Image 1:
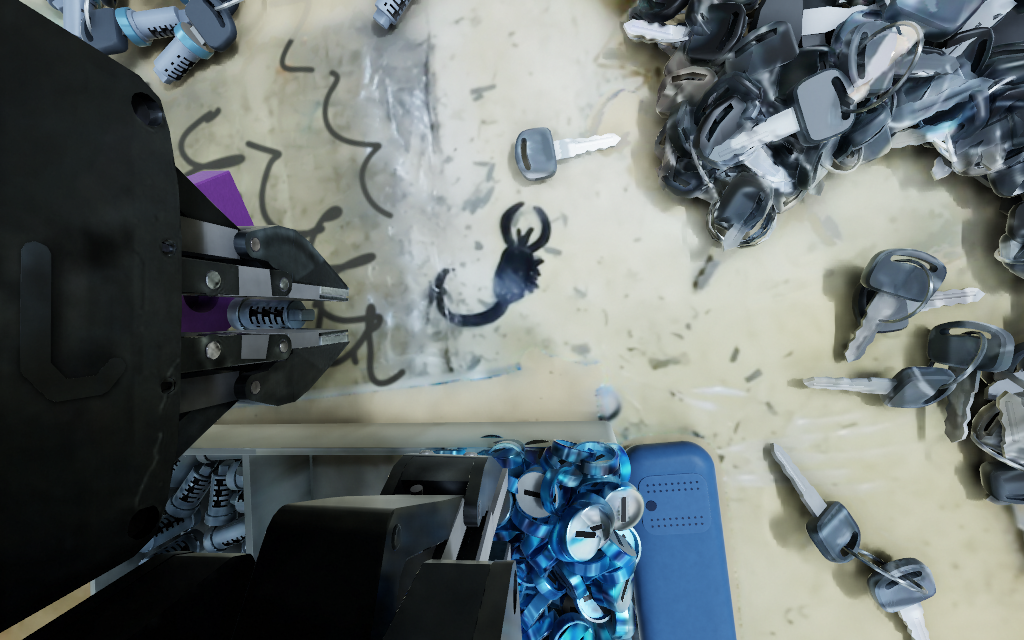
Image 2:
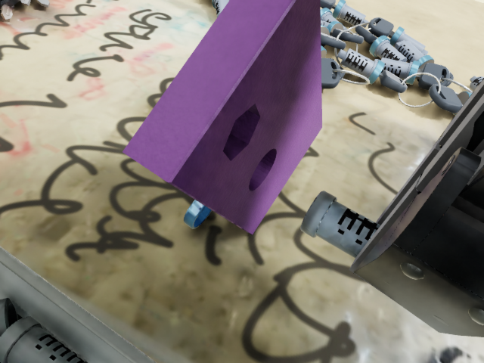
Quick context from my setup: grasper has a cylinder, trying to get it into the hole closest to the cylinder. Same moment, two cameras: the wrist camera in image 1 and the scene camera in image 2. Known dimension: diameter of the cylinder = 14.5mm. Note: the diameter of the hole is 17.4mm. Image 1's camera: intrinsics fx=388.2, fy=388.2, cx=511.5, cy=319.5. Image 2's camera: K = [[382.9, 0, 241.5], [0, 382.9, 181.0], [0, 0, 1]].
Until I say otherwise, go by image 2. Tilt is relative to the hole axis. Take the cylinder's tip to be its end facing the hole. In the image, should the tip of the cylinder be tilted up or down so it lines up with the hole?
up

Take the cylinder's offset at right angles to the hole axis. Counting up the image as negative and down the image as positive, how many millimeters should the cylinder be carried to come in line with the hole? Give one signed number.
-3 mm

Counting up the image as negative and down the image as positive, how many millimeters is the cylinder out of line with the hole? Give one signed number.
+3 mm

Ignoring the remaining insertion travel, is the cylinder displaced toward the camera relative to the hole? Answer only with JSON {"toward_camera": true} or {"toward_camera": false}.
{"toward_camera": true}

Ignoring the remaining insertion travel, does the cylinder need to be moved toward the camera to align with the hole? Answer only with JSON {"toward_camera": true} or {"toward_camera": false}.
{"toward_camera": false}

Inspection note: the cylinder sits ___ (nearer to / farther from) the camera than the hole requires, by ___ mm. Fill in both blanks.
Nearer to, 9 mm
